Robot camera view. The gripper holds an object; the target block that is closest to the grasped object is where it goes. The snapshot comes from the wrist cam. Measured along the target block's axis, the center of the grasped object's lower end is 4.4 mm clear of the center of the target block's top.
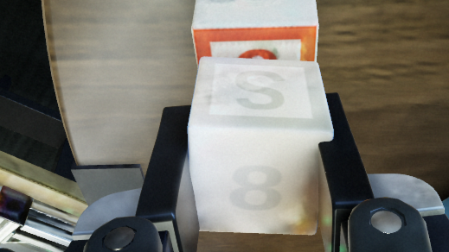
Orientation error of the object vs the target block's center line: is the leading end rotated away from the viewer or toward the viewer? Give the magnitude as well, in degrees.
14° away
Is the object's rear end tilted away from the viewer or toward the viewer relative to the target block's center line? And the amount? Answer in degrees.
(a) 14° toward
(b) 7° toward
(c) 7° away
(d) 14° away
a
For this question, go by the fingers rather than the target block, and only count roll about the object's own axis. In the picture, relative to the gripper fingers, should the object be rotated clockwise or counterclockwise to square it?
It should be rotated counterclockwise.
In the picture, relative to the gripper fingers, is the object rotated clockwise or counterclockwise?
It's rotated clockwise.
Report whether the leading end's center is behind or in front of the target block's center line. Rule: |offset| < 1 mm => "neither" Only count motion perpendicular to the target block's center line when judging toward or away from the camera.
Behind
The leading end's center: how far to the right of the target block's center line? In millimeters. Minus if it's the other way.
-0.3
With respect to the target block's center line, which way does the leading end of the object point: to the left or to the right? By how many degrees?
0°
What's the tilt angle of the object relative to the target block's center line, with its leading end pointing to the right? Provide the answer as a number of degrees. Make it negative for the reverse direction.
0
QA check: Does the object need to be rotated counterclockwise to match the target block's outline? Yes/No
Yes
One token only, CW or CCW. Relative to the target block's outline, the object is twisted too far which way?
CW
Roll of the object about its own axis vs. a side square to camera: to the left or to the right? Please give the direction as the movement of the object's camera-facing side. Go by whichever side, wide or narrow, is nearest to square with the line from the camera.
Right
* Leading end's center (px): (255, 108)
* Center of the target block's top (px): (256, 74)
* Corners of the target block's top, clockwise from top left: (189, 28), (319, 23), (313, 113), (204, 116)
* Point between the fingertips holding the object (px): (254, 133)
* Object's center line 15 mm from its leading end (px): (256, 142)
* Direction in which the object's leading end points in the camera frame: [0.00, -0.55, 0.84]
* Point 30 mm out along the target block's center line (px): (257, 170)
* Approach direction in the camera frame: [0.00, -0.74, 0.68]
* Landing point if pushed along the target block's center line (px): (255, 96)
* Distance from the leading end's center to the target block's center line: 7.6 mm
